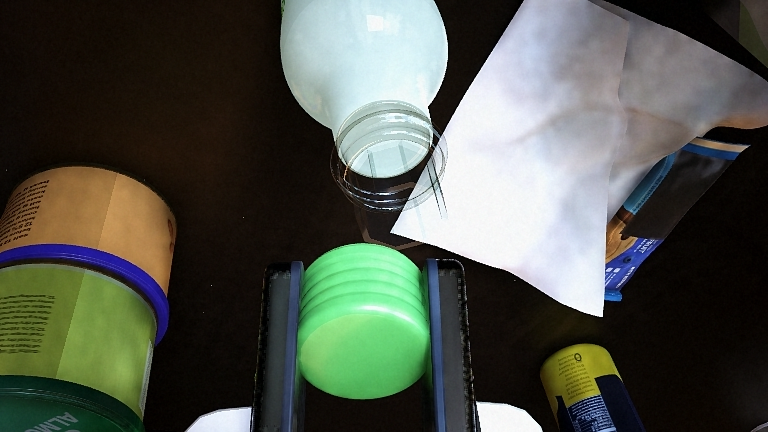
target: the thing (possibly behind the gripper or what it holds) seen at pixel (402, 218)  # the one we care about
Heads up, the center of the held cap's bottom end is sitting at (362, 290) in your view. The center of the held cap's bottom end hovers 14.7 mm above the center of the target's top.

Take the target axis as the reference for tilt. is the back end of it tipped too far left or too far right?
left

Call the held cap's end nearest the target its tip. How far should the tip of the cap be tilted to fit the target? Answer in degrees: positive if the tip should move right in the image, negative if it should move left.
-5°

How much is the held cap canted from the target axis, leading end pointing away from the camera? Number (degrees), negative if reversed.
8

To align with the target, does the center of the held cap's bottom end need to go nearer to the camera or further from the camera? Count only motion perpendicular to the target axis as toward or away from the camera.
Nearer

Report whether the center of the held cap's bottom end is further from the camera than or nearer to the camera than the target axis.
Further
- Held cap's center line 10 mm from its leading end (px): (362, 327)
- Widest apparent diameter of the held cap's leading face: 127 px
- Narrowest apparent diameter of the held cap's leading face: 93 px
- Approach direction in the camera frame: [-0.14, -0.69, 0.71]
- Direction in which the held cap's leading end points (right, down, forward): [-0.03, -0.60, 0.80]
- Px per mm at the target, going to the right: 4.7
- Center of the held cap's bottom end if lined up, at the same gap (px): (414, 270)
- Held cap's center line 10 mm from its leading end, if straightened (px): (368, 331)
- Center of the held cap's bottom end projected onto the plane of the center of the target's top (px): (355, 237)
